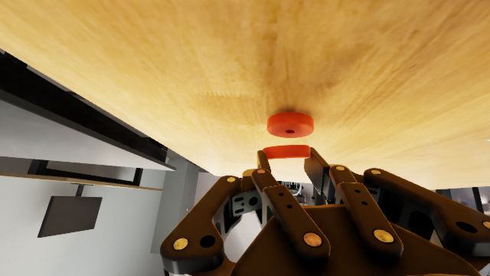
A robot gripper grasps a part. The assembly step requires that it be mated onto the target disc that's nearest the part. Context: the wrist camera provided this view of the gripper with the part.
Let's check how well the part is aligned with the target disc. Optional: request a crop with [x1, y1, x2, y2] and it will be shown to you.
[230, 80, 330, 180]
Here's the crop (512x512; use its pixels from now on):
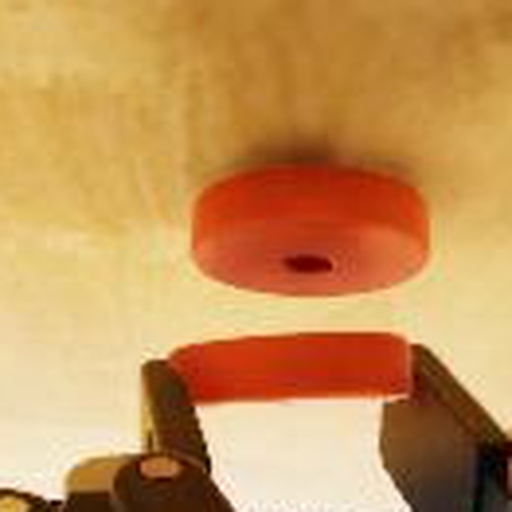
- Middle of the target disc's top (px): (306, 264)
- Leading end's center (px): (285, 343)
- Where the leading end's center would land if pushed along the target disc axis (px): (287, 269)
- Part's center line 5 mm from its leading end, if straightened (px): (284, 374)
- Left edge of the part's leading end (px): (167, 350)
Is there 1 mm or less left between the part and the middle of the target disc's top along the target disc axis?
No
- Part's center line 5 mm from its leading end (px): (287, 375)
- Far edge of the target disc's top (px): (305, 299)
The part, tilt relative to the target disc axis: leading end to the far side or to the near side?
Near side
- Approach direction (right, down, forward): [0.08, -0.95, 0.29]
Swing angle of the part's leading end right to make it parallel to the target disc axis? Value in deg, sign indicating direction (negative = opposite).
5
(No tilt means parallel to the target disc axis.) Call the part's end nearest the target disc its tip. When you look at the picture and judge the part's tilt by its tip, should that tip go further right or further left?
The tip should go further right.
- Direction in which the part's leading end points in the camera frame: [-0.04, -0.99, 0.14]
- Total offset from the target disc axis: 4 mm
